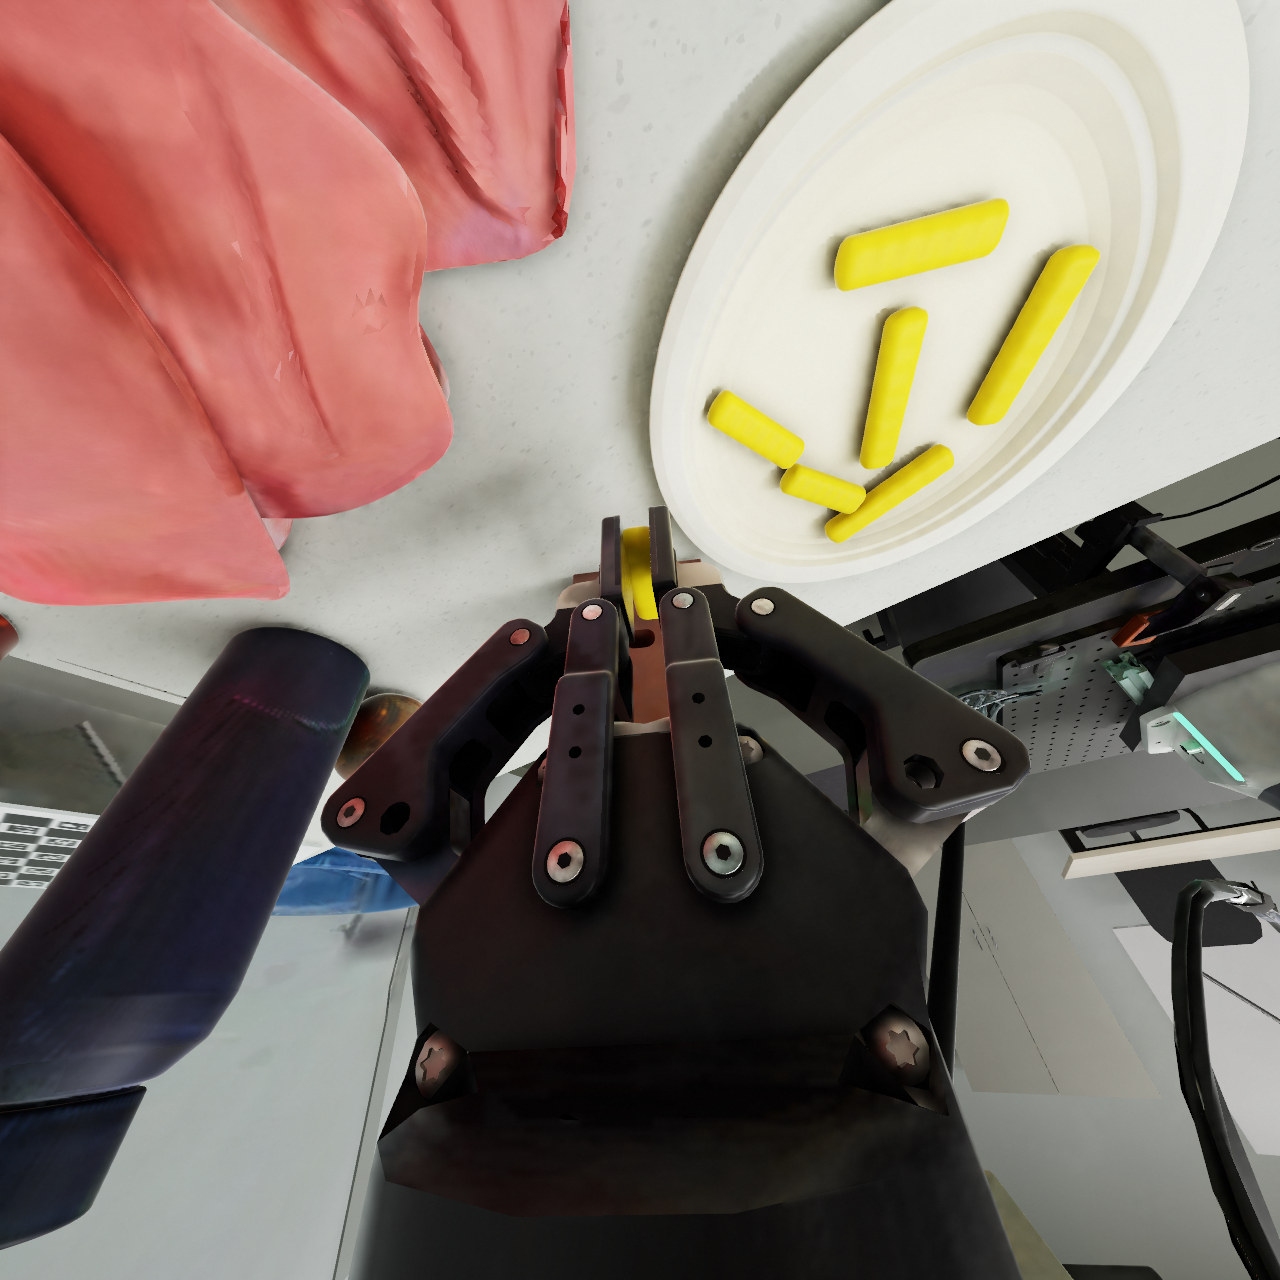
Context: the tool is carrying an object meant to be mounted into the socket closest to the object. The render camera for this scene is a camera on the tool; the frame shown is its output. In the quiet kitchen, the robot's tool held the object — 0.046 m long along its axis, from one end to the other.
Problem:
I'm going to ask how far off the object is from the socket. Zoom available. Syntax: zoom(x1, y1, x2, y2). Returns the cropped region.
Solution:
zoom(600, 490, 780, 670)
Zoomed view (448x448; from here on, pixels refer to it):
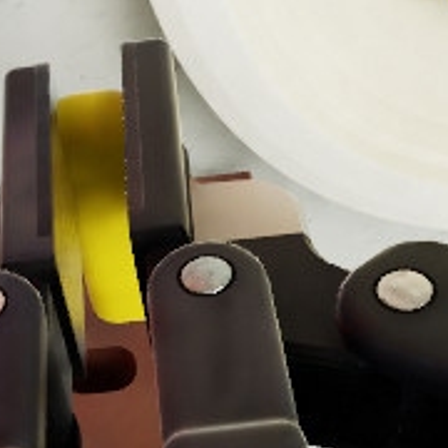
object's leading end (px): [131, 304]
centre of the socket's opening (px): [99, 370]
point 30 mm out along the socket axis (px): [71, 252]
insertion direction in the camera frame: [0.15, 0.62, 0.77]
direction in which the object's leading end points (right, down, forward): [0.14, 0.50, 0.86]
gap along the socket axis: 17 mm
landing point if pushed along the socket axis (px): [143, 370]
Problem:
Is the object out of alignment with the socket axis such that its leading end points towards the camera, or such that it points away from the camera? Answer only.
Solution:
away
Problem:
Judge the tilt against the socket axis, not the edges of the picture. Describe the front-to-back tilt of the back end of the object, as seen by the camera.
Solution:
Leaning toward the camera
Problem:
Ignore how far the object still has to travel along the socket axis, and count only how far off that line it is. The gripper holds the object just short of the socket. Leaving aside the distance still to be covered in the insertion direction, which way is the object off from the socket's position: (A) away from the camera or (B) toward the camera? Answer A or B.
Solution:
B
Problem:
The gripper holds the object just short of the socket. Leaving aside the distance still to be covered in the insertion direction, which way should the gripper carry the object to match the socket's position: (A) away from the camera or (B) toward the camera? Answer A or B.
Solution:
A
